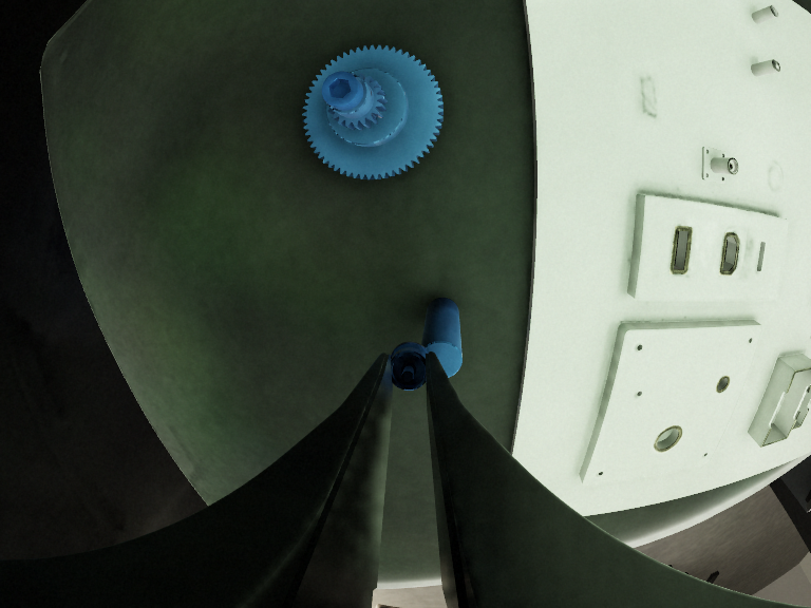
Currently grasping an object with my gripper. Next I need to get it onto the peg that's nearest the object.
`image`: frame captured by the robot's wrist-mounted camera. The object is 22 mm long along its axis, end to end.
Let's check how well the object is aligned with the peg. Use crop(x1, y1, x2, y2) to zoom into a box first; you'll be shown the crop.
crop(350, 280, 520, 450)
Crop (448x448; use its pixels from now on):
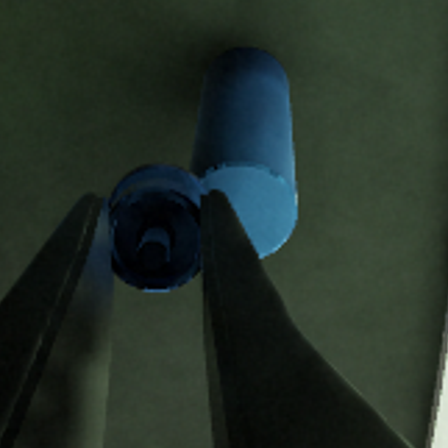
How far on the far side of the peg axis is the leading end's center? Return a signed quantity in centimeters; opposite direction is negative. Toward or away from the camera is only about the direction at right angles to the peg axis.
0.0
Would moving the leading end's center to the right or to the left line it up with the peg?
right
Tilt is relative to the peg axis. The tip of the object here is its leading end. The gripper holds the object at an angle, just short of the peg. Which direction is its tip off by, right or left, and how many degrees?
Left, 2 degrees
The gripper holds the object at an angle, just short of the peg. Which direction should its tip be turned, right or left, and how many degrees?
Right, 2 degrees
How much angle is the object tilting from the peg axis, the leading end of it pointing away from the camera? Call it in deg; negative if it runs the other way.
16
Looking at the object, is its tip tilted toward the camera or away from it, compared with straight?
away
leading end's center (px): (160, 213)
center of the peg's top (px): (240, 214)
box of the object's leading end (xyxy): [107, 161, 212, 264]
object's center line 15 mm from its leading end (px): (155, 241)
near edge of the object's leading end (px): (165, 161)
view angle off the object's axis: 13°
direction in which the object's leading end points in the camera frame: [0.05, -0.07, 1.00]
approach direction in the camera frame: [0.11, -0.34, 0.93]
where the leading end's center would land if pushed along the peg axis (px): (162, 202)
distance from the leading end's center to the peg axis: 1.1 cm
